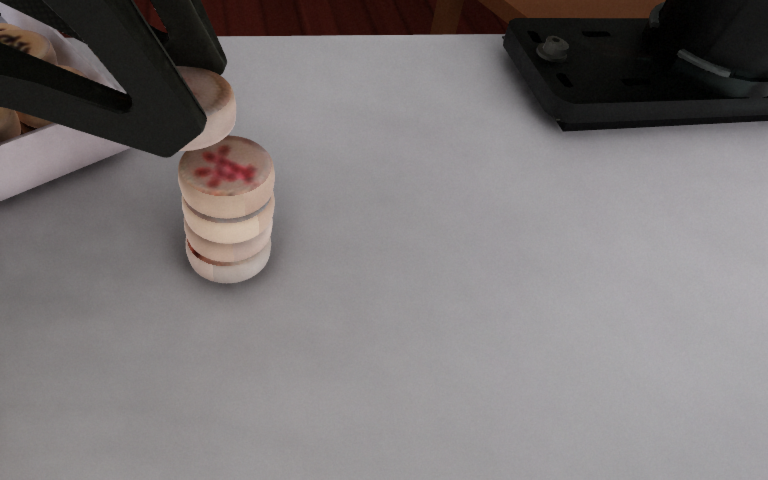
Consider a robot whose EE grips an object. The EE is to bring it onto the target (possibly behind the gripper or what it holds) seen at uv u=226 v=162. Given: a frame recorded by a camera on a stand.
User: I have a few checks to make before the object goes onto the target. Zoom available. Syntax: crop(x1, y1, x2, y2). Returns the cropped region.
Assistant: crop(0, 0, 310, 310)
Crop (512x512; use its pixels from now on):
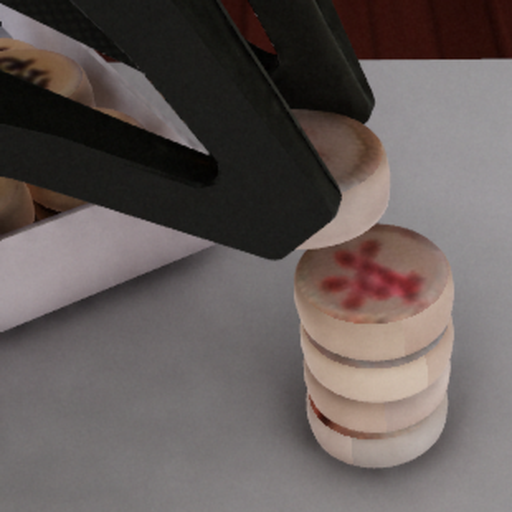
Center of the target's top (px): [373, 268]
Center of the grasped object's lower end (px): [305, 203]
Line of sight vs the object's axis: 55°
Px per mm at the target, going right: 6.1

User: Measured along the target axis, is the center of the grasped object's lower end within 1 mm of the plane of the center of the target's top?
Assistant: No
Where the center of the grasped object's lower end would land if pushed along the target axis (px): [314, 262]

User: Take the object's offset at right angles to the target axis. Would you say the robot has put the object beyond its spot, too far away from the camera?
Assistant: Yes

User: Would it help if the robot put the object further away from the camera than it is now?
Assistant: No

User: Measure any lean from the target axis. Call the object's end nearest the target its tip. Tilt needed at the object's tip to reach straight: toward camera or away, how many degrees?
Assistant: Away, 3°
